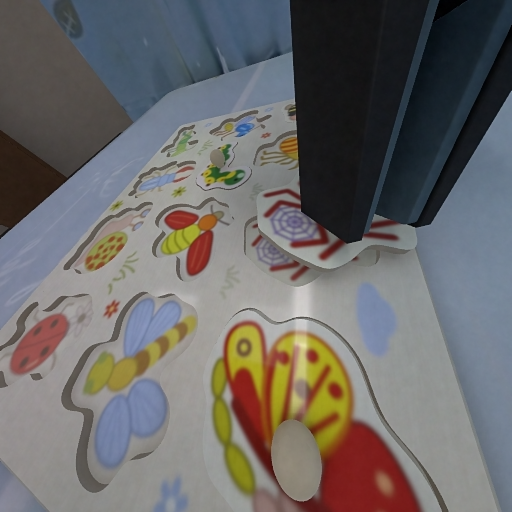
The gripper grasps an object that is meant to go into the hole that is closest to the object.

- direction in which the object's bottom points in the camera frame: [0.06, 0.50, 0.86]
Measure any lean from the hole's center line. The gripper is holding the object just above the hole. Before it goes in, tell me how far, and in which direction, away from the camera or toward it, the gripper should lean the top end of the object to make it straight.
3 degrees, toward the camera
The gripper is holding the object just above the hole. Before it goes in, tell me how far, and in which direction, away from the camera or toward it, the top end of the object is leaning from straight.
3 degrees, away from the camera
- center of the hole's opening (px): x=306, y=228
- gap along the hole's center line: 8.4 mm
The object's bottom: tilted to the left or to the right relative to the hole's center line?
left
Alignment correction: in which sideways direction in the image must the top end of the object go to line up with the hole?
Left
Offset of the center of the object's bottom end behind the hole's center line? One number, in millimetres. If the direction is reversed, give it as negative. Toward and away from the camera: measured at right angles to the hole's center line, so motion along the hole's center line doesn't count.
4.3
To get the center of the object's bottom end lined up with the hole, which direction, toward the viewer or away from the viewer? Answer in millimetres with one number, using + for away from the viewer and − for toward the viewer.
-4.3
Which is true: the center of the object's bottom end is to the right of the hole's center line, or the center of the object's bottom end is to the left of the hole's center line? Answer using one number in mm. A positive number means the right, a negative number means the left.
9.0
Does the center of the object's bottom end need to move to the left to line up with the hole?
yes
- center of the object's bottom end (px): x=328, y=211
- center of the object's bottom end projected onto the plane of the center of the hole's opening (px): x=325, y=223
